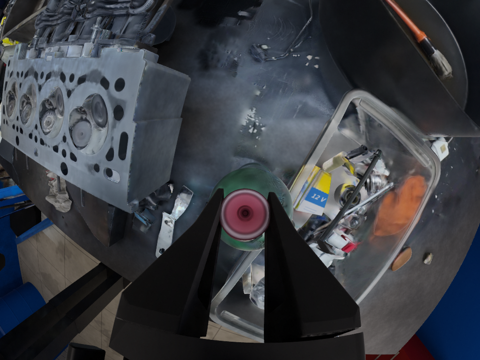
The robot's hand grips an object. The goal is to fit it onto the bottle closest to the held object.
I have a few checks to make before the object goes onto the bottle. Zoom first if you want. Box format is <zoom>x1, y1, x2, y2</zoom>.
<zoom>190, 150, 300, 260</zoom>
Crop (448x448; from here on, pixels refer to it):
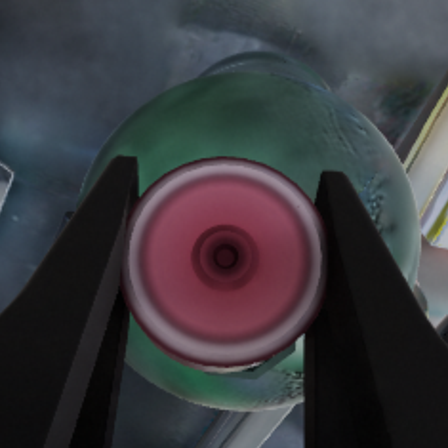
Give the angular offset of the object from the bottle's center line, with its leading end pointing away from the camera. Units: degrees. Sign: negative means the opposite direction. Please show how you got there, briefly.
Leading end at [220, 281]
20 mm back along its center line: [225, 257]
If it were straight, that would be at [210, 331]
The difference has a component of 69.9 px towards the camera
At about 8.09 px/mm, that's 69.9 / 8.09 = 8.6 mm
Its tail end leans asin(8.6 / 20) = 25° that way, so its leading end points away from the camera
So: 25
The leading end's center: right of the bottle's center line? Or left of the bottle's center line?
Left
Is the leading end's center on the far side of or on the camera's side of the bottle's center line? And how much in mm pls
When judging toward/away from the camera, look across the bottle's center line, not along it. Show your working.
Leading end at [220, 281], bottle at [237, 322]
Gap along the axis ≈ 10.8 mm
Pushed straight on, it lands at [224, 260]
Its miss has a component of 59.3 px towards the camera
Scale that way ≈ 6.18 px/mm
Offset = 59.3 / 6.18 = 9.6 mm
So: Camera's side, 9.6 mm
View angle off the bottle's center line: 20°
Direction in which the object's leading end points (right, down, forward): [-0.01, 0.32, 0.95]
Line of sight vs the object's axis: 8°
